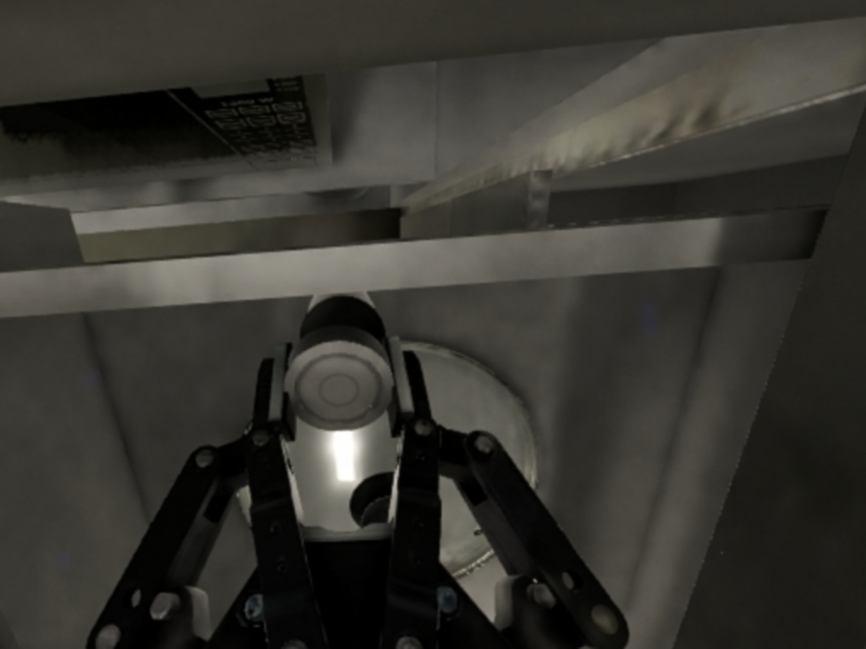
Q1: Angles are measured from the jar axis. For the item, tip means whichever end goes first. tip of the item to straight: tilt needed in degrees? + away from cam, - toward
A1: +12°

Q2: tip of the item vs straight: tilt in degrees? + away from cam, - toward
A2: -12°

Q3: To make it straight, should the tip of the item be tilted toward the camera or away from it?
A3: The tip should be tilted 12° away from the camera.

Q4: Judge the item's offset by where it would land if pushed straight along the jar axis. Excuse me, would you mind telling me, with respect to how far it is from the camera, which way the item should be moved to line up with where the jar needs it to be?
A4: Nearer the camera

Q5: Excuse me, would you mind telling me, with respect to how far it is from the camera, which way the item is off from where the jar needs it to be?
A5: Too far from the camera

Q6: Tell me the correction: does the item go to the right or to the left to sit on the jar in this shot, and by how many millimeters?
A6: To the right, 2.2 millimeters
